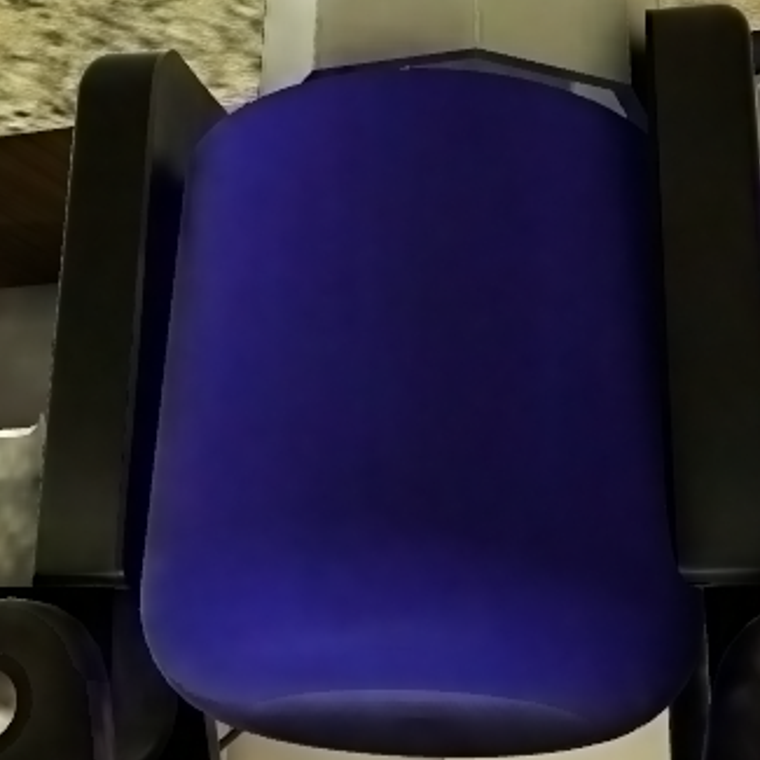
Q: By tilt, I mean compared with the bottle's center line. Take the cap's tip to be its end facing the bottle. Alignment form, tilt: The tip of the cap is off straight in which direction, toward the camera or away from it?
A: The tip is off straight by 7.3° away from the camera.
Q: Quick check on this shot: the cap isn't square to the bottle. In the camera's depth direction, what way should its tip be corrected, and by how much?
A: Toward the camera, 7.3°
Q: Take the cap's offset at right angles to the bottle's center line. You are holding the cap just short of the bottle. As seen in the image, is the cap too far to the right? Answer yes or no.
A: No
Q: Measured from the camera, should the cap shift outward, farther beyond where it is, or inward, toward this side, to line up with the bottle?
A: Inward
